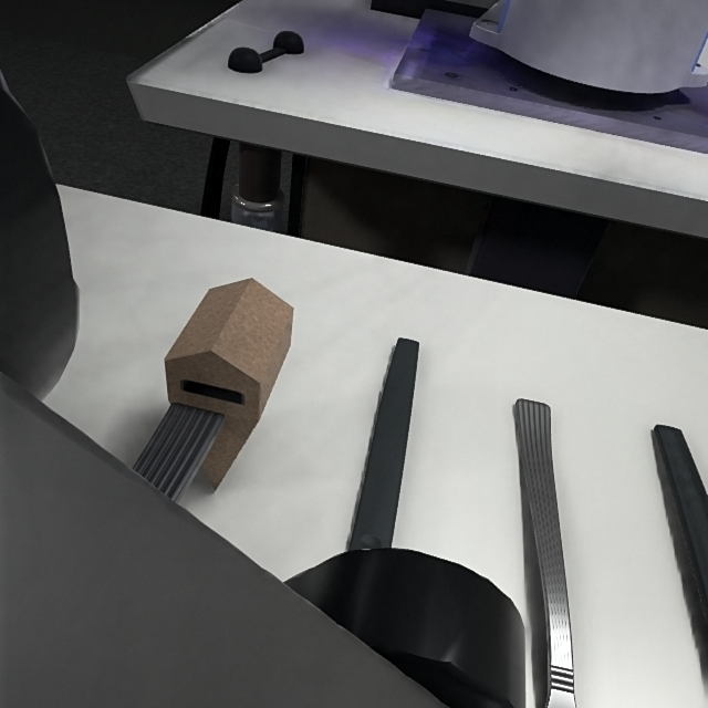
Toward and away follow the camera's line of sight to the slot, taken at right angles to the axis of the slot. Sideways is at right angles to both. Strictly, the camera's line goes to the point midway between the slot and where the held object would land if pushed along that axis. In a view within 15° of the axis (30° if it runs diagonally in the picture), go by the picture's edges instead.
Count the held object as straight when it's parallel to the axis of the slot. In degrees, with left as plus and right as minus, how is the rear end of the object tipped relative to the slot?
+2.9°

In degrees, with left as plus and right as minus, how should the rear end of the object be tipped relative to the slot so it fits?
-2.9°

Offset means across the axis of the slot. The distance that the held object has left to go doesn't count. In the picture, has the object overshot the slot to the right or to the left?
It has overshot to the left.

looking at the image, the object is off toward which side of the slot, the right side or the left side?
the left side

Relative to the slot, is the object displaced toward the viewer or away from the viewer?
Away from the viewer

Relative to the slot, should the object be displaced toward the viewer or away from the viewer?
Toward the viewer
